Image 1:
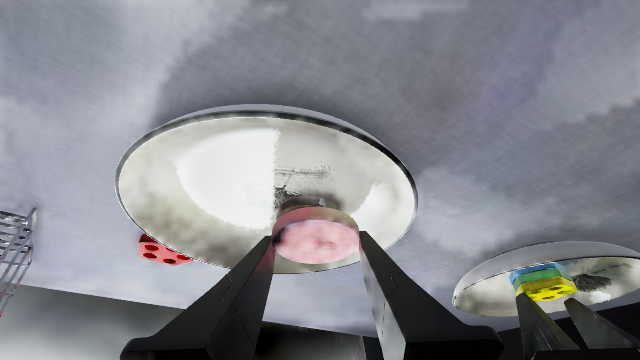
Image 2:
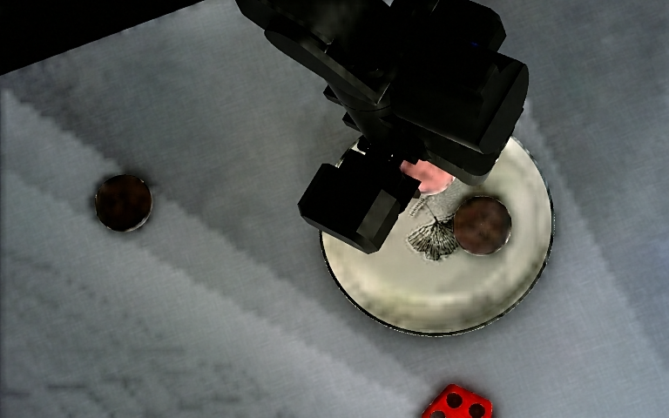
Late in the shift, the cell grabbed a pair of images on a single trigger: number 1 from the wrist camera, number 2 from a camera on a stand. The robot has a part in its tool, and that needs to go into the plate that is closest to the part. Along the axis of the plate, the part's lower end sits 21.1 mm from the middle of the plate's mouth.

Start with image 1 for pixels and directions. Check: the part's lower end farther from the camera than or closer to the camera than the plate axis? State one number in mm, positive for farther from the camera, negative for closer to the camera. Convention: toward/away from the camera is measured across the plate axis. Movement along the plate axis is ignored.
-27.9

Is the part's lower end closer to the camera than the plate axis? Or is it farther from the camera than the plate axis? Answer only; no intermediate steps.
Closer

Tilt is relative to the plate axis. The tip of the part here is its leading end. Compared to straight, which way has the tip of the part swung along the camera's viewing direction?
Away from the camera

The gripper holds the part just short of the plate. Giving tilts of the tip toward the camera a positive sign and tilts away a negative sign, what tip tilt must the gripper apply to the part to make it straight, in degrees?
+4°

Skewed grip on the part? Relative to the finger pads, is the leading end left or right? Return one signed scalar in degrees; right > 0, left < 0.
0

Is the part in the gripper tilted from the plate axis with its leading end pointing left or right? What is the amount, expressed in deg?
0 deg
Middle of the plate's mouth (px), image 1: (273, 221)
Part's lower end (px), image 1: (315, 231)
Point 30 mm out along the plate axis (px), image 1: (269, 267)
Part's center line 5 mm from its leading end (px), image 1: (315, 239)
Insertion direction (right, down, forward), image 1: [-0.01, -0.79, 0.61]
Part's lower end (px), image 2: (427, 166)
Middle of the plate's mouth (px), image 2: (435, 220)
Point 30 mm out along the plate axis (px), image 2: (435, 211)
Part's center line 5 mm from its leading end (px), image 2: (427, 164)
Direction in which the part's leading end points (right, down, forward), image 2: [0.13, 0.26, 0.96]
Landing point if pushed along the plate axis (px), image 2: (427, 173)
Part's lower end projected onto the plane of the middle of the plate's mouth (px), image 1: (315, 198)

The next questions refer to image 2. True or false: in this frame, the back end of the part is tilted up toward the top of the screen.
True

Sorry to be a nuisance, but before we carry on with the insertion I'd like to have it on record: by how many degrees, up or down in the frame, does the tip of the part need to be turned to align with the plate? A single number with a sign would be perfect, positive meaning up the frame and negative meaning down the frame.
+2°
